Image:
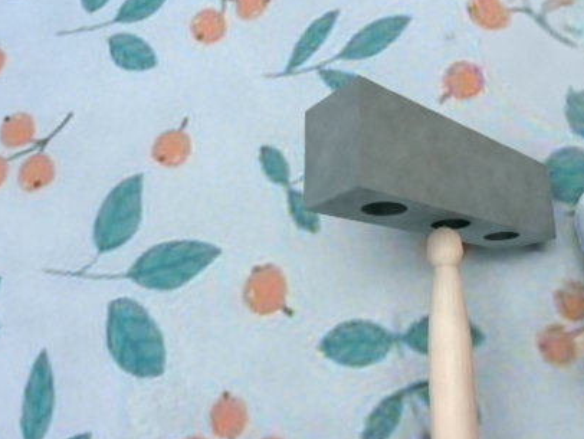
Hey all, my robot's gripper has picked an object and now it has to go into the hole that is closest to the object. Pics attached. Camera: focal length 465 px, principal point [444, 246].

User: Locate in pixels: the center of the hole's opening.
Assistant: [450, 224]
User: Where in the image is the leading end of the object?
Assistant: [443, 227]
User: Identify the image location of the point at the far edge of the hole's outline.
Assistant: [450, 229]
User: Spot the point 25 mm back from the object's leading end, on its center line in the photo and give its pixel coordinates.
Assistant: [446, 292]
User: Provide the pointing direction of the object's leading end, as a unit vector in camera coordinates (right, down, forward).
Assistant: [-0.05, -0.95, 0.30]
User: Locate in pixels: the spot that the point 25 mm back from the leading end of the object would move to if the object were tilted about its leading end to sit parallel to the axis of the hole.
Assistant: [446, 293]
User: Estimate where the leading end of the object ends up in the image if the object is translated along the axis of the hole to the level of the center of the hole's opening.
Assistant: [442, 220]
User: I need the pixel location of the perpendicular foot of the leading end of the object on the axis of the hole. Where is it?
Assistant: [451, 231]
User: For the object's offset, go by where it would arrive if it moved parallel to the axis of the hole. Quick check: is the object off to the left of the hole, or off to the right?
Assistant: It's off to the left.
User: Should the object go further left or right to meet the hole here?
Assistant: right
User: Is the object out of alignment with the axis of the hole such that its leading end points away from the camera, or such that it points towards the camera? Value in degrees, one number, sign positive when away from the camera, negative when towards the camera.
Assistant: 5
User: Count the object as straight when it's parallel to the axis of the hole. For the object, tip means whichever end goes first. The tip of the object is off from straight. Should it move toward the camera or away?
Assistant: toward
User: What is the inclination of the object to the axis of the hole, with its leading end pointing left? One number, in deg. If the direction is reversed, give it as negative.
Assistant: 0
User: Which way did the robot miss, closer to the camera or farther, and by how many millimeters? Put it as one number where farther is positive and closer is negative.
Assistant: -6 mm
